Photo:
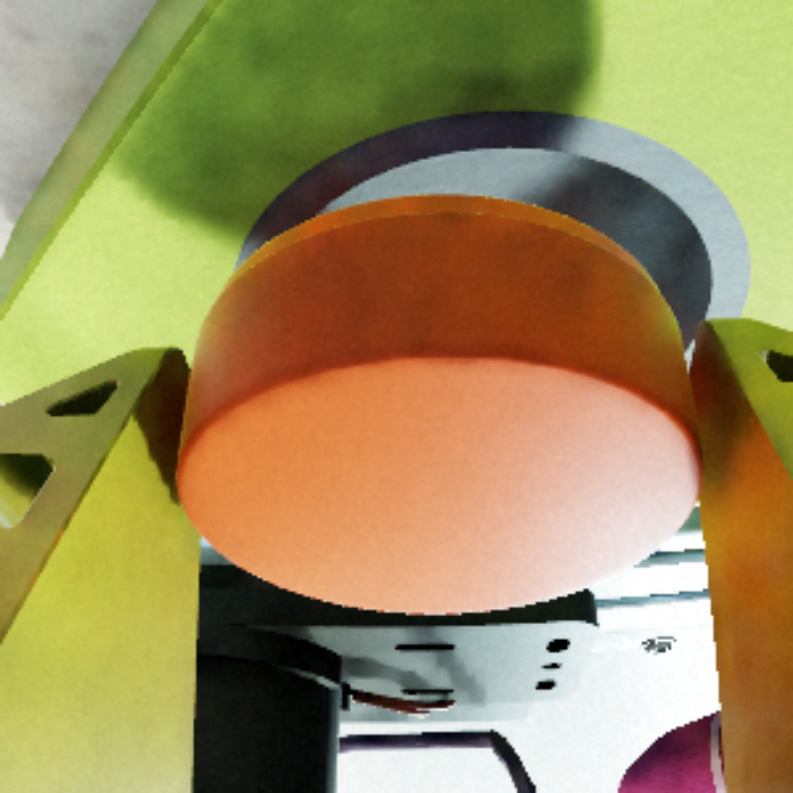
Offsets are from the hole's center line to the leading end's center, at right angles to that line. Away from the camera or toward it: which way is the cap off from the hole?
toward
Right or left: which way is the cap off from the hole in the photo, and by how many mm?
Left, 7 mm
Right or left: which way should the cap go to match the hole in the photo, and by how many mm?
Right, 7 mm
